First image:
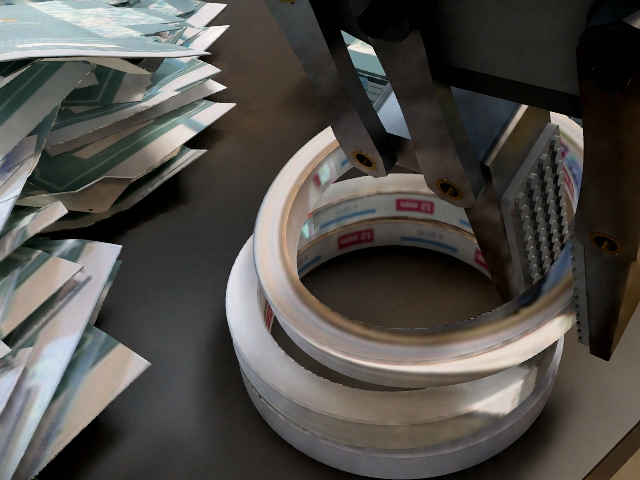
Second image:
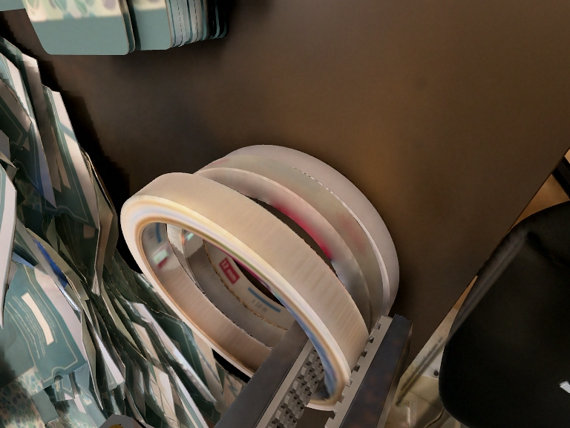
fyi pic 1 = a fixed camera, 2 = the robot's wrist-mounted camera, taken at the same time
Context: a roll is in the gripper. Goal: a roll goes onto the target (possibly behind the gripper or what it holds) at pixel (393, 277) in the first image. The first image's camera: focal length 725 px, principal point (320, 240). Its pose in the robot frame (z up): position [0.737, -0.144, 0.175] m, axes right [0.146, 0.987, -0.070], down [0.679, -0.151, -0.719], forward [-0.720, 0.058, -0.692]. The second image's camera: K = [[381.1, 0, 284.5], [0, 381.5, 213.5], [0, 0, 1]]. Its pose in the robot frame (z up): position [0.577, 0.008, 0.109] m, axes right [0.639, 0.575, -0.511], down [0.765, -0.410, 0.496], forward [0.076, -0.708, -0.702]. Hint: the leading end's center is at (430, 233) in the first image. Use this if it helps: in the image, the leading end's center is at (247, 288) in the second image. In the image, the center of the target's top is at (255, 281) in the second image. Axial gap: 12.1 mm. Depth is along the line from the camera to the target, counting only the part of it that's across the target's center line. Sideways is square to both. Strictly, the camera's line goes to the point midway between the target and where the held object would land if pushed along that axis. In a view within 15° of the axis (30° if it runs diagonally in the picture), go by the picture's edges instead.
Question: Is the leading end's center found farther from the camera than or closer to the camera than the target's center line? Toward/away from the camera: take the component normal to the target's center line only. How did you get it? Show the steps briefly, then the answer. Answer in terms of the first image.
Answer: The first image: leading end at (430, 233), target at (393, 277)
The second image: leading end at (247, 288), target at (255, 281)
Let g be the gap along the axis, d the offset away from the first image's camera, and s the offset to the right in the first image
s ≈ 10.0 mm
In the first image it looks 12.1 mm out along the axis: 0.68 g + 0.73 d - 0.03 s = 12.1
In the second image it looks 3.6 mm out along the axis: 0.83 g - 0.25 d - 0.51 s = 3.6
Solving: g = 12.2 mm, d = 5.6 mm
=> farther

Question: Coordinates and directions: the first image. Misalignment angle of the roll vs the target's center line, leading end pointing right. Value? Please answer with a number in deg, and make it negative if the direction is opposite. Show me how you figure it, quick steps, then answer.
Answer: Leading end at (430, 233)
10 mm back along its center line: (425, 209)
If it were straight, that would be at (431, 206)
The difference has a component of 6.2 px left
At about 3.83 px/mm, that's 6.2 / 3.83 = 1.6 mm
Its rear end leans asin(1.6 / 10) = 9° that way, so its leading end points right
=> 9

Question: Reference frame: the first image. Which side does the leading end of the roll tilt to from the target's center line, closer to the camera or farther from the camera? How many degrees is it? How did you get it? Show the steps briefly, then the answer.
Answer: If it were straight, the roll would be seen about 47° from end-on
It's seen about 41° from end-on
Its rear end leans 47 - 41 = 6° closer to the camera, so its leading end points farther from the camera
=> 6° farther

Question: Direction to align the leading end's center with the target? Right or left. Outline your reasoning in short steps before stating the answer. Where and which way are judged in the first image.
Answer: Leading end at (430, 233), target at (393, 277)
Gap along the axis ≈ 12.1 mm
Pushed straight on, it lands at (428, 264)
Its miss has a component of 35.6 px right
Scale that way ≈ 3.56 px/mm
Offset = 35.6 / 3.56 = 10.0 mm
=> left
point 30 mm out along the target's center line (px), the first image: (393, 196)
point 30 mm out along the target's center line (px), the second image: (204, 338)
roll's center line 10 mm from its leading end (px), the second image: (228, 310)
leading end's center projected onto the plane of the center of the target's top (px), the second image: (266, 267)
